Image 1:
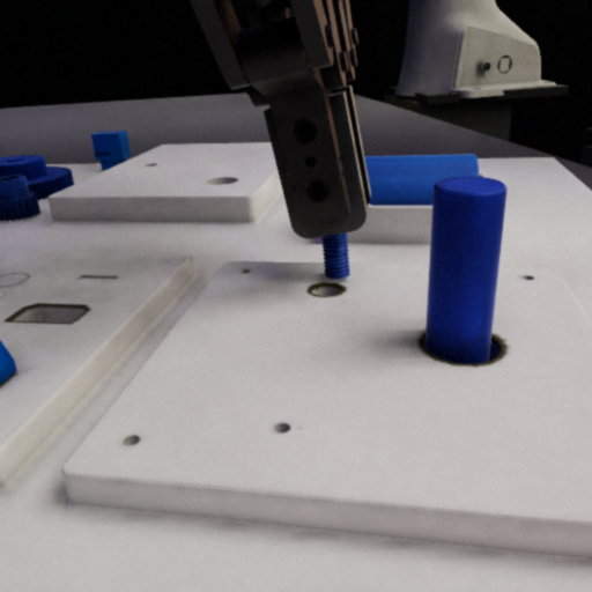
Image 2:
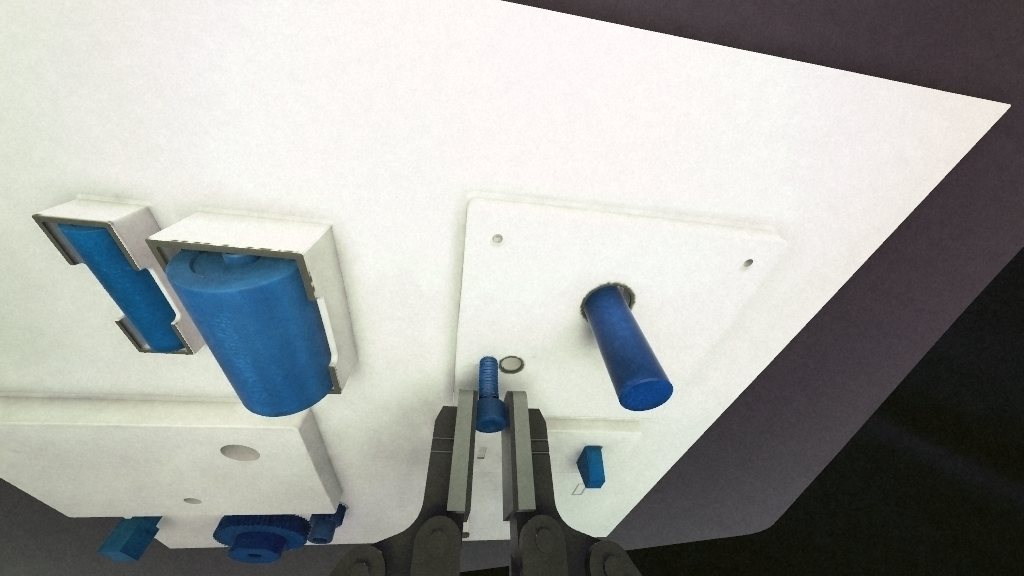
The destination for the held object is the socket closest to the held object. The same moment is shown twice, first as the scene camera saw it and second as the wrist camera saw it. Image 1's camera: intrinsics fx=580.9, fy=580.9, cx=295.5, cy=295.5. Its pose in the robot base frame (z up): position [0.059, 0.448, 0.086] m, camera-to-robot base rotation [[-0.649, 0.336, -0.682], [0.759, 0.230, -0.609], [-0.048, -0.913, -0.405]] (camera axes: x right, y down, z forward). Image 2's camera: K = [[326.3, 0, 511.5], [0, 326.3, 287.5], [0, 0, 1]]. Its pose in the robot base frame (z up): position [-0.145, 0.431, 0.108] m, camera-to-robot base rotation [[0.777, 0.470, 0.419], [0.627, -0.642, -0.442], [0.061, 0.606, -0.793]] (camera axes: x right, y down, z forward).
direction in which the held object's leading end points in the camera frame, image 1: [0.11, 0.91, 0.41]
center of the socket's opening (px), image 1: (326, 289)
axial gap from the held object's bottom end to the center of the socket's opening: 0.8 mm
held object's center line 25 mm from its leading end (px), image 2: (489, 417)
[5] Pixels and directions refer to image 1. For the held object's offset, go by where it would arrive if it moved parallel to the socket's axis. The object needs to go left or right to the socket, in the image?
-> Left
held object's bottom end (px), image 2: (488, 362)
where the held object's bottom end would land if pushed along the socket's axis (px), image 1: (337, 277)
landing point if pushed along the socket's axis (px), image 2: (488, 360)
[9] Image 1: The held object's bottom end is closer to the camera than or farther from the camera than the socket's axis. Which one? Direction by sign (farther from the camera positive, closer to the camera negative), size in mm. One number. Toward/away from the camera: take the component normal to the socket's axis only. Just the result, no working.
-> 9.7
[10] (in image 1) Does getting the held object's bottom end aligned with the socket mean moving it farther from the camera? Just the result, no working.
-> no
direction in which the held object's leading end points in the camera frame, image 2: [-0.07, -0.65, 0.75]
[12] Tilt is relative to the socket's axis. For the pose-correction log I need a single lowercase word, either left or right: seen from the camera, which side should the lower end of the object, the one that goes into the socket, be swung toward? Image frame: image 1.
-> left
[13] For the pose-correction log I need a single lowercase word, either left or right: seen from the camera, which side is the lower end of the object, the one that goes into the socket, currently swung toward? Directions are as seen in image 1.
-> right
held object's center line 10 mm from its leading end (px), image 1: (334, 245)
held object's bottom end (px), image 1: (337, 275)
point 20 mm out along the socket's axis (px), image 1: (324, 226)
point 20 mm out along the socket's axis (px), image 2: (514, 405)
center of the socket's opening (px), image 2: (511, 365)
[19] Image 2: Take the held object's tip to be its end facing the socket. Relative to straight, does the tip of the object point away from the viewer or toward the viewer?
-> toward
